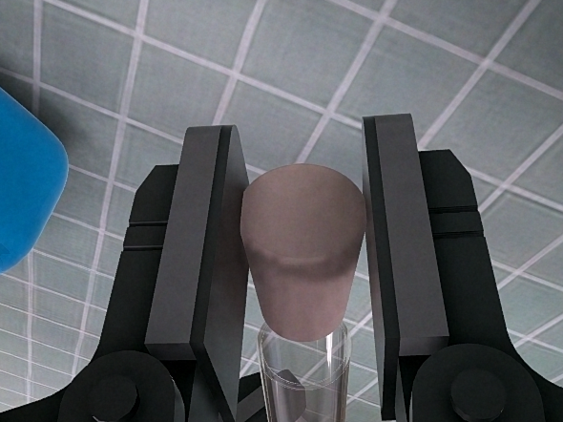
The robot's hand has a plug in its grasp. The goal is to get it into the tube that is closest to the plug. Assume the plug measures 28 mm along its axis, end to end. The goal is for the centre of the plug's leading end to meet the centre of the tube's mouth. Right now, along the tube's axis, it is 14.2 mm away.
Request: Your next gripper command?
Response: It's lined up and straight, so slide it straight in.

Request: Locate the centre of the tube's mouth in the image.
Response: [303, 342]

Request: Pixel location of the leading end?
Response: [303, 305]

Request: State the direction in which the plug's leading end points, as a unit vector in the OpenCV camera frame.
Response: [0.05, 0.63, 0.78]

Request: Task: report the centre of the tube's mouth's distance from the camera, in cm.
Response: 13.2 cm

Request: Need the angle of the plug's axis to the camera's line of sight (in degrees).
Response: 31

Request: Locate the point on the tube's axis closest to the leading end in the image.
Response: [302, 306]

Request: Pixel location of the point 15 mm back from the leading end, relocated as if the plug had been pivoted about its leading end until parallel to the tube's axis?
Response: [301, 259]

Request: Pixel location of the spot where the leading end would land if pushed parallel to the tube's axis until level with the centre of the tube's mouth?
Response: [304, 342]
